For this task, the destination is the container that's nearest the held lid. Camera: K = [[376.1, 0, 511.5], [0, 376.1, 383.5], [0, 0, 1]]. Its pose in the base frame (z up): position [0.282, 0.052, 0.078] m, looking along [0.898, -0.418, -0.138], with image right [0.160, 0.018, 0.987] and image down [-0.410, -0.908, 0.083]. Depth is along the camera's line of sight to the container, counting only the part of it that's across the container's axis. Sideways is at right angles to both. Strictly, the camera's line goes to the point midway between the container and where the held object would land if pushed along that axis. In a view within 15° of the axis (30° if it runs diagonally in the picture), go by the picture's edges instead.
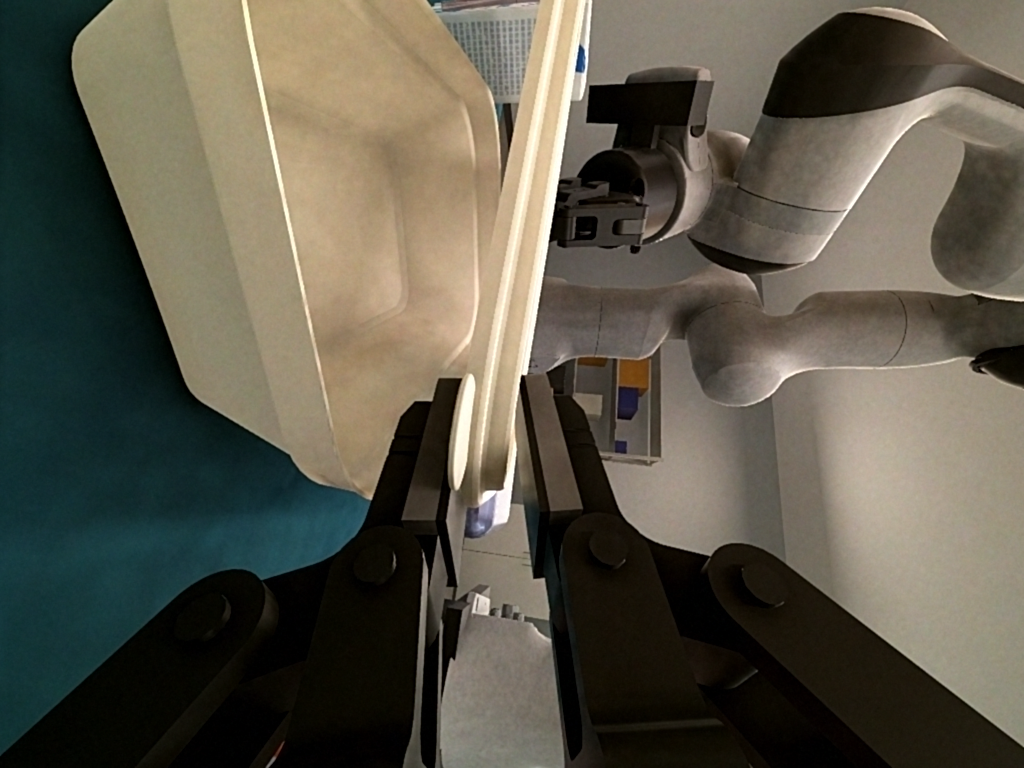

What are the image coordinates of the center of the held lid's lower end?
x=523, y=238

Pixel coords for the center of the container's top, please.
x=455, y=245

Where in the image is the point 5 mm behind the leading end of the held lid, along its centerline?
x=536, y=240

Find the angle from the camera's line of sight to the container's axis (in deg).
73°

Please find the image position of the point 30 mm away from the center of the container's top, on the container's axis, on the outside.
x=529, y=247

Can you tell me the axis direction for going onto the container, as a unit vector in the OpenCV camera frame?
[-0.99, -0.08, 0.14]

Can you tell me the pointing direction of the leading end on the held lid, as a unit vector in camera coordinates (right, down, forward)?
[-0.99, -0.16, 0.04]

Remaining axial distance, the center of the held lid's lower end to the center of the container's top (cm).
2.8 cm

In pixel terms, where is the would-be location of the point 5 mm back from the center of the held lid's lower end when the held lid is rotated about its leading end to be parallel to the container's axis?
x=536, y=239

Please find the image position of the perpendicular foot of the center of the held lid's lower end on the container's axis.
x=525, y=247

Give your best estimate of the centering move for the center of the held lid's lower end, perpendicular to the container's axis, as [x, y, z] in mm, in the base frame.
[6.9, -3.6, 0.0]

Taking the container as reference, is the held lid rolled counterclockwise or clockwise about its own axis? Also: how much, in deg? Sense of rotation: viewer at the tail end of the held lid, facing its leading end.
Counterclockwise, 50°

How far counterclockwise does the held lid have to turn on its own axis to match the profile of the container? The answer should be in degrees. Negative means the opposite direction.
-50

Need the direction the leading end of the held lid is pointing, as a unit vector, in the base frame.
[-0.05, 0.11, -0.99]

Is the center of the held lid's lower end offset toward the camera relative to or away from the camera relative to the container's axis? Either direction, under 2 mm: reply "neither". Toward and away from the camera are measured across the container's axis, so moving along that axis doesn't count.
Toward

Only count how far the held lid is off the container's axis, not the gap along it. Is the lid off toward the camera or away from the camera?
toward the camera

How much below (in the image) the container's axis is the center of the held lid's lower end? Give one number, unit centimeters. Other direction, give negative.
-0.3

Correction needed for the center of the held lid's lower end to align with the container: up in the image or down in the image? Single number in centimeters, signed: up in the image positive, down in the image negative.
-0.3

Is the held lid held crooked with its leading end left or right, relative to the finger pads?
Left

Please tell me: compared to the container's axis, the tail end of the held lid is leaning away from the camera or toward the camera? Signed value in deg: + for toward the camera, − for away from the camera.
-4

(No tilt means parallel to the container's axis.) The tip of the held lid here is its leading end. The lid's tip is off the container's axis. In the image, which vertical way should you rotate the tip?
Down

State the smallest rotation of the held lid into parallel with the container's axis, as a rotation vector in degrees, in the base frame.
[-6, -3, 0]
